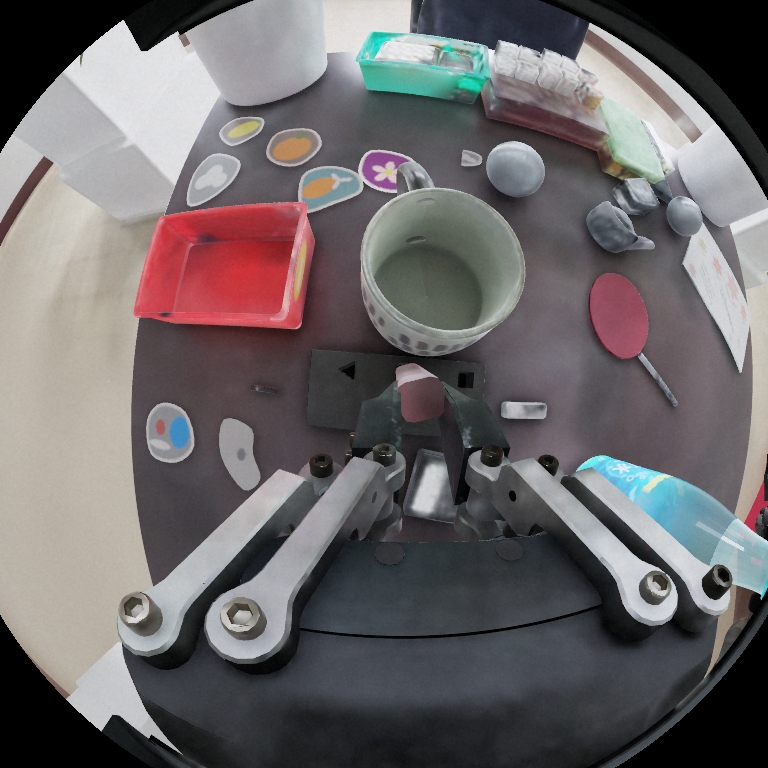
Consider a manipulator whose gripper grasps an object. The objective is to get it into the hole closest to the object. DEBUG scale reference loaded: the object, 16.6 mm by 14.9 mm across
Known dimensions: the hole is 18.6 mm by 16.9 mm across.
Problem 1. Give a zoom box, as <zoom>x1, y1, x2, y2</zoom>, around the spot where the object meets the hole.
<zoom>360, 320, 460, 420</zoom>
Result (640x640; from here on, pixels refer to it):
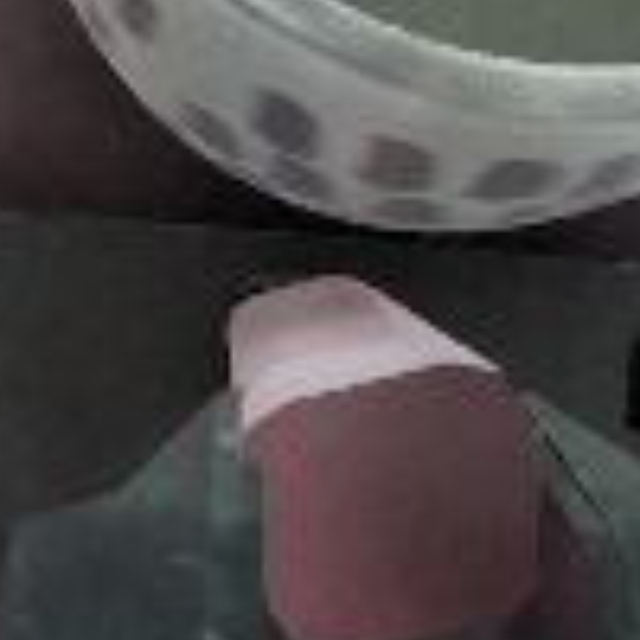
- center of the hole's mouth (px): (309, 350)
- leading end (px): (308, 349)
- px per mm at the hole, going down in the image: 8.9
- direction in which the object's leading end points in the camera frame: [0.03, -0.11, 0.99]
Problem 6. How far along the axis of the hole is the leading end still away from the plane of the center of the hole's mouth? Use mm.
Can't tell exactly from nearly end-on: probably 0 to 5 mm. A side view would settle it.
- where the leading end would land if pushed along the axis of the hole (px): (307, 350)
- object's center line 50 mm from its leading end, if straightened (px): (357, 324)
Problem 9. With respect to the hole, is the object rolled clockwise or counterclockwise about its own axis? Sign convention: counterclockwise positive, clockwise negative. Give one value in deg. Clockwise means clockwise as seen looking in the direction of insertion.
18
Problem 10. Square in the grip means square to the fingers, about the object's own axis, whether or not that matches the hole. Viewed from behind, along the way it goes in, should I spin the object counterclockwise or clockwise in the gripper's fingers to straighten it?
clockwise
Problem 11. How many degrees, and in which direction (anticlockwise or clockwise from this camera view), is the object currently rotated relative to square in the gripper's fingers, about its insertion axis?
16°, anticlockwise
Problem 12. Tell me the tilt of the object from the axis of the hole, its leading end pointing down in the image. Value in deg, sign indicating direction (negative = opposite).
-7
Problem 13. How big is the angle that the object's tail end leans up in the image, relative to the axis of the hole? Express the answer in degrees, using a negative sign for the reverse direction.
-7
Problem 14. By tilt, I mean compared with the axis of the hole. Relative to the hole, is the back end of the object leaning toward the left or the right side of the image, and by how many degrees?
Toward the left side, 2 degrees
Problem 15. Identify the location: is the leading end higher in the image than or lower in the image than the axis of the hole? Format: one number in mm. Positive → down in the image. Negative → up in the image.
0.0
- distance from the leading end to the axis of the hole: 0.2 mm
